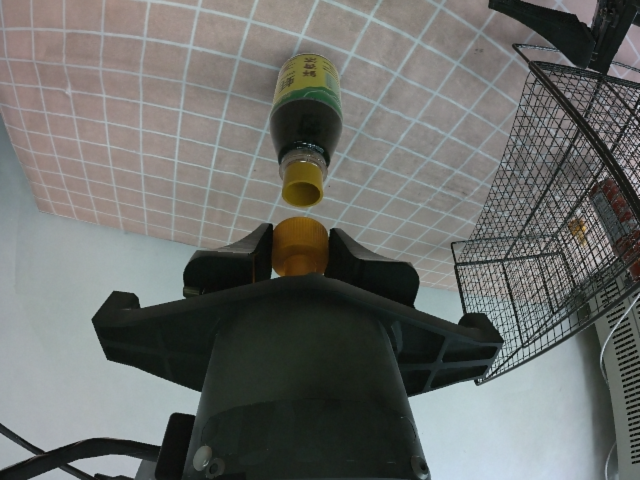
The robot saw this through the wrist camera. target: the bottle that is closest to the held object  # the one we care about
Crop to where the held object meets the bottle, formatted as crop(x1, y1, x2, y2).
crop(230, 140, 390, 300)
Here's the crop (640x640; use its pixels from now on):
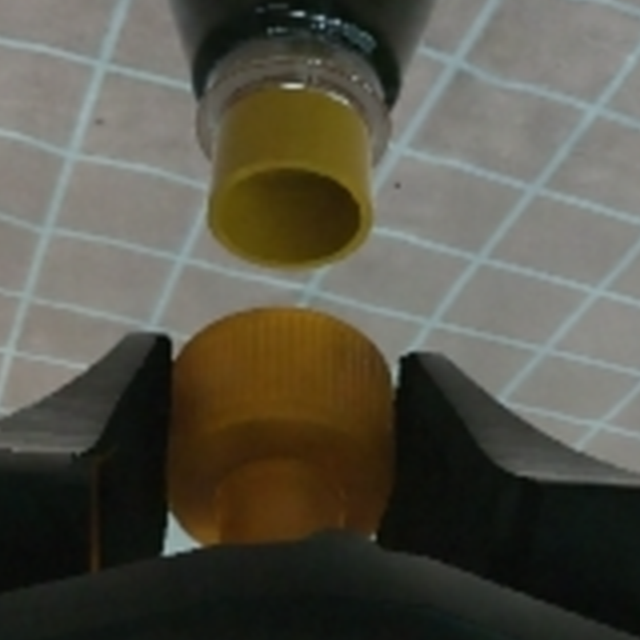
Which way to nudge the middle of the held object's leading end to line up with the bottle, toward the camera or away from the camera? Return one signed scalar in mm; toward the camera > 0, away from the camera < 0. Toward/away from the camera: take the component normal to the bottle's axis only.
+1.7
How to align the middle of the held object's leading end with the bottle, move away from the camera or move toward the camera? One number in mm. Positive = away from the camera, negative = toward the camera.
-1.7
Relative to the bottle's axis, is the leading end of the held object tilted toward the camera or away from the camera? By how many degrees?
Away, 13 deg
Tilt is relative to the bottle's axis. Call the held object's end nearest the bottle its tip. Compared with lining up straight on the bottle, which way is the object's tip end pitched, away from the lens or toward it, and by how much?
Away from the lens, 13°
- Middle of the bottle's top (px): (289, 217)
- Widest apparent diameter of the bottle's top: 168 px
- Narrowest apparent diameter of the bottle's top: 110 px
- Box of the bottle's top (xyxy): [205, 159, 373, 270]
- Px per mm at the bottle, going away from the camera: 4.4
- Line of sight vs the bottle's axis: 49 deg
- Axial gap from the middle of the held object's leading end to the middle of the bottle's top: 30.4 mm
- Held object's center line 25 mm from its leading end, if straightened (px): (274, 553)
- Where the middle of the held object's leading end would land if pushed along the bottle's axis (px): (288, 224)
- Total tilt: 13 deg
